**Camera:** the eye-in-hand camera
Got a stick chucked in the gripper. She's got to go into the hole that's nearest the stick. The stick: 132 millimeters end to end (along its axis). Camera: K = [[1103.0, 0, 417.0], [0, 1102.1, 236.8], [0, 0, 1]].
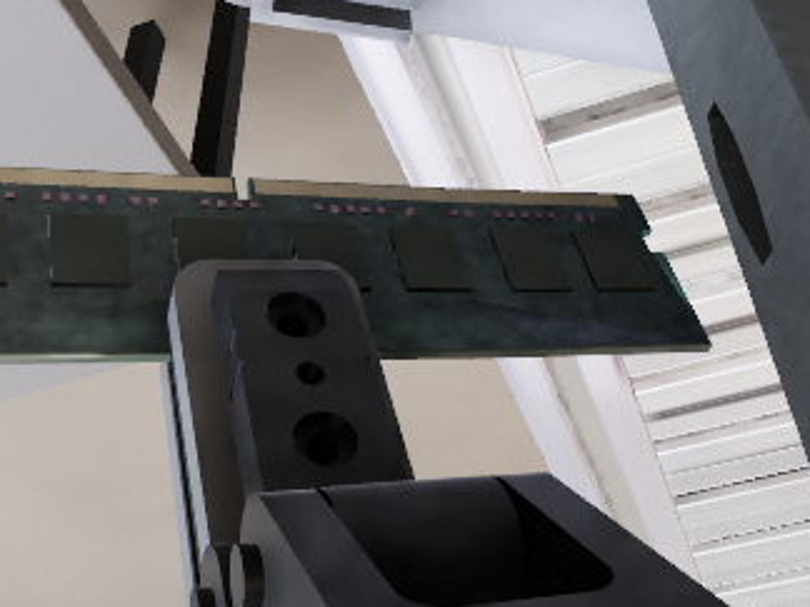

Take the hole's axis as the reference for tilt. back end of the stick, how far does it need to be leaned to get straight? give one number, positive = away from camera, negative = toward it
+10.5°
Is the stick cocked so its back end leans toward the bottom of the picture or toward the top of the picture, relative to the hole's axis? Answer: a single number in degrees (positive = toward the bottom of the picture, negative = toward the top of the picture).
5.1
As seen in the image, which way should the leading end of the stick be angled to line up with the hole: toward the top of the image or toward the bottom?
bottom
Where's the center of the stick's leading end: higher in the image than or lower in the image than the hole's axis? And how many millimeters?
lower, 14 mm
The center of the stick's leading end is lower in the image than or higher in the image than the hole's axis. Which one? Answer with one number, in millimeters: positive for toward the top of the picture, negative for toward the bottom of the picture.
-14
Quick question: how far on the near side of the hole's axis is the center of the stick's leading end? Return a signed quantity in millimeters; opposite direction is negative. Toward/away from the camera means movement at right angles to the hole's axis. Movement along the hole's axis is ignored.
0
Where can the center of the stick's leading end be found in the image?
(668, 268)
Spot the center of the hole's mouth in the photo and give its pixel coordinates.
(736, 179)
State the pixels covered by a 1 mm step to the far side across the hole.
3.1
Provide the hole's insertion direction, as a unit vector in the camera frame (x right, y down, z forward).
[0.98, 0.13, 0.18]
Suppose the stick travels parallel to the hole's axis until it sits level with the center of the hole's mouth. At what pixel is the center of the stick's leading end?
(721, 275)
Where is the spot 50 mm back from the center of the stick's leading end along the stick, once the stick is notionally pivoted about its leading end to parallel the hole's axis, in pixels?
(332, 224)
